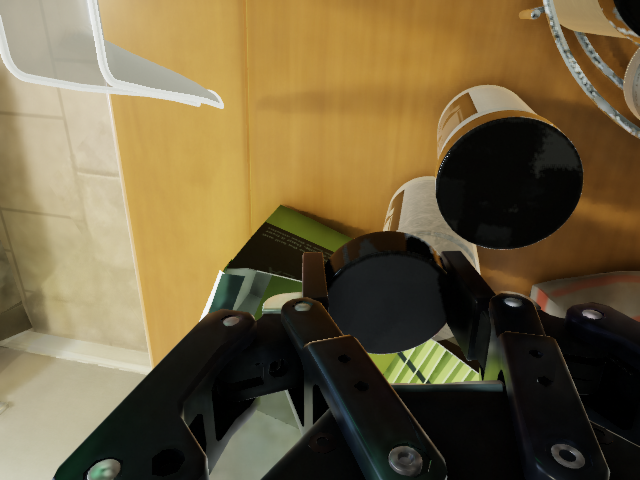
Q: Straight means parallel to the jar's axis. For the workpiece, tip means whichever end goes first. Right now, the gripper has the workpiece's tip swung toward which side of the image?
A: Left
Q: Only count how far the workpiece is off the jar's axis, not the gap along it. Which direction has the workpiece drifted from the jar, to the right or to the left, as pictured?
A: It has drifted to the left.
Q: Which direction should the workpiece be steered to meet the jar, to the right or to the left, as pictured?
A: It should be steered to the right.
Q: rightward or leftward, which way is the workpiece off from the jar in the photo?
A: leftward
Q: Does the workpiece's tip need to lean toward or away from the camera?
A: It needs to lean away from the camera.
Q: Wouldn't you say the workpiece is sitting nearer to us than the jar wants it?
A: Yes
